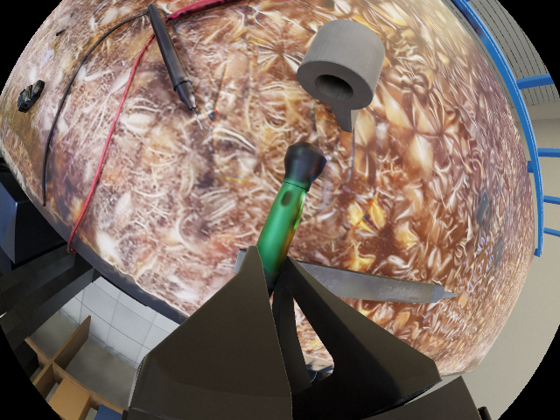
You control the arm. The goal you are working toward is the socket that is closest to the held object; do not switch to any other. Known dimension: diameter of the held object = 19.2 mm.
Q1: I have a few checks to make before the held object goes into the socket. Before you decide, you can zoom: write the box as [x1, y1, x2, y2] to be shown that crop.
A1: [180, 60, 460, 340]
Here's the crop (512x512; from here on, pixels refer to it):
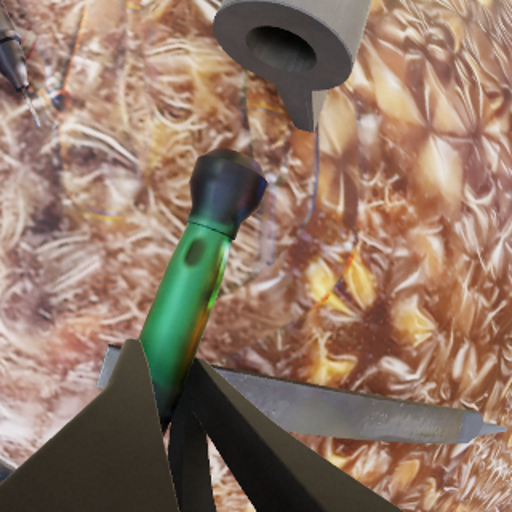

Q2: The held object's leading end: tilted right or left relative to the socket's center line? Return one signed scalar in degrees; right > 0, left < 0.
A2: -2

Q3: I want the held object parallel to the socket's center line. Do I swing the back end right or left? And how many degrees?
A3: Left, 2°

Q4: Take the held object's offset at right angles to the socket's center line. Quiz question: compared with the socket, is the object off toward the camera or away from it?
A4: Toward it

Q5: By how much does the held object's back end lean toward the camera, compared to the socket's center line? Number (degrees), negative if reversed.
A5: 1
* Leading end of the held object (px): (236, 159)
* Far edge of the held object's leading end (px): (233, 167)
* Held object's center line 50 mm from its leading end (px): (167, 343)
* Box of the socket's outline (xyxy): [245, 25, 316, 72]
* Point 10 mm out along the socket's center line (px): (270, 75)
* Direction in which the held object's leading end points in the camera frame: [0.35, -0.94, -0.04]
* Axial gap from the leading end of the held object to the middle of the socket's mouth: 39.5 mm
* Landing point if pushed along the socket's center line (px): (284, 42)
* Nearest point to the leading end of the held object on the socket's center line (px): (234, 164)
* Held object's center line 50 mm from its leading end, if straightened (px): (161, 340)
